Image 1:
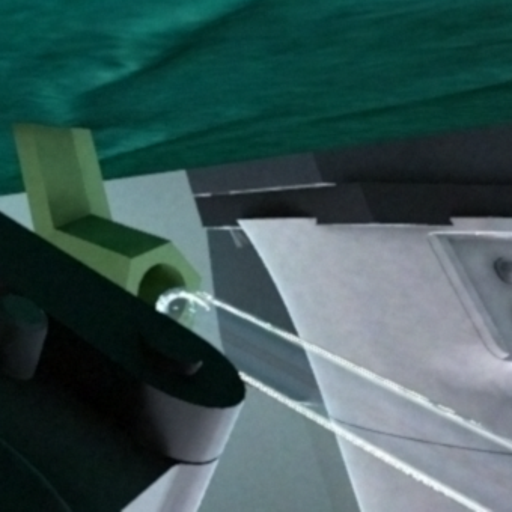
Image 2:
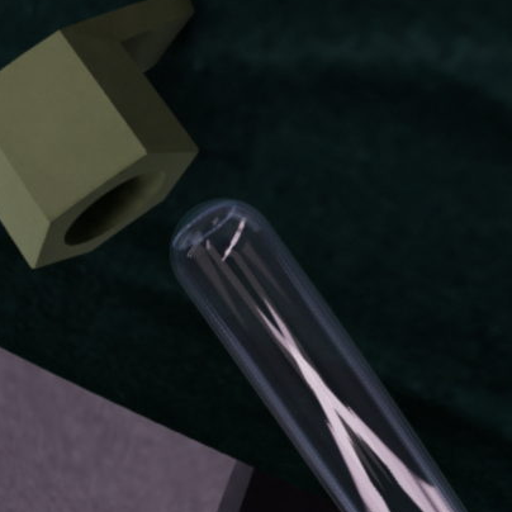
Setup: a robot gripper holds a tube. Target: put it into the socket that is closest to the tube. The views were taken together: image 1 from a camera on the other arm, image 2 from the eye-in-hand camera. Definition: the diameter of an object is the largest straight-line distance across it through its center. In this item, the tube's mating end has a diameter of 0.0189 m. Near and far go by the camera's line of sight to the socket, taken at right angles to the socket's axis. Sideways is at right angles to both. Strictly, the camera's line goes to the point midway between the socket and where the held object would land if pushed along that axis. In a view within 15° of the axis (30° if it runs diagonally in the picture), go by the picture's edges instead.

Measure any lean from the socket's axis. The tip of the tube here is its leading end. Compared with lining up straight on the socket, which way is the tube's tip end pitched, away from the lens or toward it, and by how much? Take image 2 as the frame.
Away from the lens, 5°

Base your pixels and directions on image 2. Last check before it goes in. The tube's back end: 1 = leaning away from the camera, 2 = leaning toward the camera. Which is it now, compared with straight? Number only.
2

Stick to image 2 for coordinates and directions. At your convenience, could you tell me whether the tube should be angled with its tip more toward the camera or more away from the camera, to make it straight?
Toward

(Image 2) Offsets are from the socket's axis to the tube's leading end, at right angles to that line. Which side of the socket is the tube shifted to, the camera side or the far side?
The camera side, 7.0 mm.

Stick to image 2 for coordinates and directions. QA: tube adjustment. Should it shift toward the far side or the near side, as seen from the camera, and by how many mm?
Far side, 7.0 mm

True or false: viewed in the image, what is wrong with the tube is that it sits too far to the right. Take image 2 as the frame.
True

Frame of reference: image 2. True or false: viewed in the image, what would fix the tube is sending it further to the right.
False
